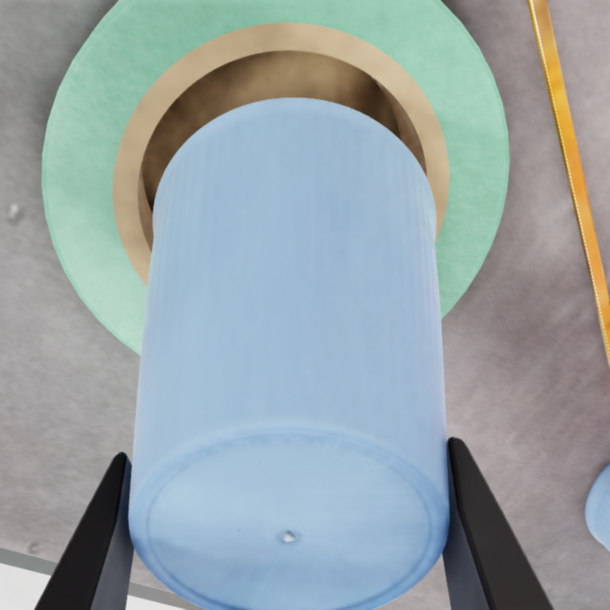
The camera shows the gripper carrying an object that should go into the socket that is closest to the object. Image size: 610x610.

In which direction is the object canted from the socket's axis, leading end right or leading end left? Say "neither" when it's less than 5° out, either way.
right
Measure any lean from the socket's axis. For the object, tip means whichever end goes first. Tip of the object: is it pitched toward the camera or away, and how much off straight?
Toward, 4°
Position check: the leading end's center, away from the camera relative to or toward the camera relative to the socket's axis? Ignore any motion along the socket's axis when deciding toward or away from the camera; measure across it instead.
away
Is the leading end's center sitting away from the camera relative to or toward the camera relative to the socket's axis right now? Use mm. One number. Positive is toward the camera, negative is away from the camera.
-6.8
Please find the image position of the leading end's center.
[294, 234]
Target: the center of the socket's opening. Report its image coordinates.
[286, 202]
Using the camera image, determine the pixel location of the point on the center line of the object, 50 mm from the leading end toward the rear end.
[292, 338]
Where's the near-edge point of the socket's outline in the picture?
[235, 59]
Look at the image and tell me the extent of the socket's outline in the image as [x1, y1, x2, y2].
[137, 50, 426, 327]
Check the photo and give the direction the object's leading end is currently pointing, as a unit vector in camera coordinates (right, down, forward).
[0.00, -0.58, 0.81]
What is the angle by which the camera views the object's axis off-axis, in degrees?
30°
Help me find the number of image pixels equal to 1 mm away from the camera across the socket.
3.1
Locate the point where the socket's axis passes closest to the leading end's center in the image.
[290, 213]
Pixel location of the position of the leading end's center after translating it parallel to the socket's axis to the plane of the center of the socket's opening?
[290, 223]
